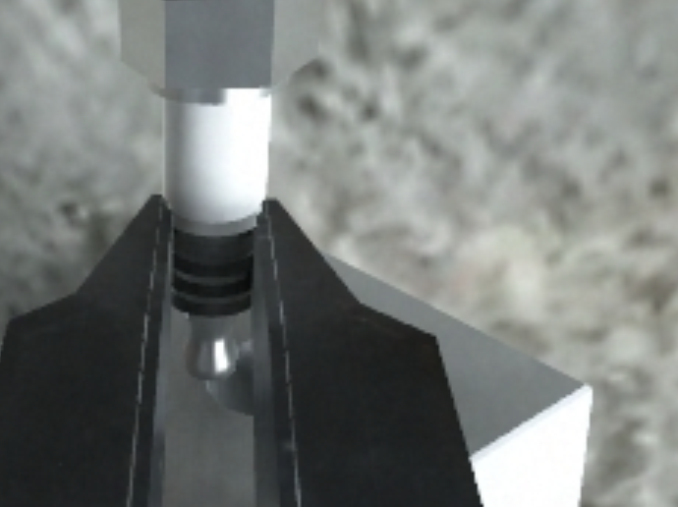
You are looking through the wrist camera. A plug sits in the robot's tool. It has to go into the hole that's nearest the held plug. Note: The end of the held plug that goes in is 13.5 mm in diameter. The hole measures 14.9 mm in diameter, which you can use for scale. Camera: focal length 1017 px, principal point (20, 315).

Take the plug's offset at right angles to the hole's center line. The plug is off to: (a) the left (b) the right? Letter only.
a
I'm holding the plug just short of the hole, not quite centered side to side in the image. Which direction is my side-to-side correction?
Rightward.
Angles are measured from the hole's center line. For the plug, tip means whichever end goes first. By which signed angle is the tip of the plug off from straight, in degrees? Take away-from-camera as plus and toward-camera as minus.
-2°
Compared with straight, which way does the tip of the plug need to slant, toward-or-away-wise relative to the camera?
Away from the camera
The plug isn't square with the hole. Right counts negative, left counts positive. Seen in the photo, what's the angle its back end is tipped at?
-7°
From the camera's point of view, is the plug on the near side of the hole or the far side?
The near side.
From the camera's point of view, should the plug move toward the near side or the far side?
Toward the far side.
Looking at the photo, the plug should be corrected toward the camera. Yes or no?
No
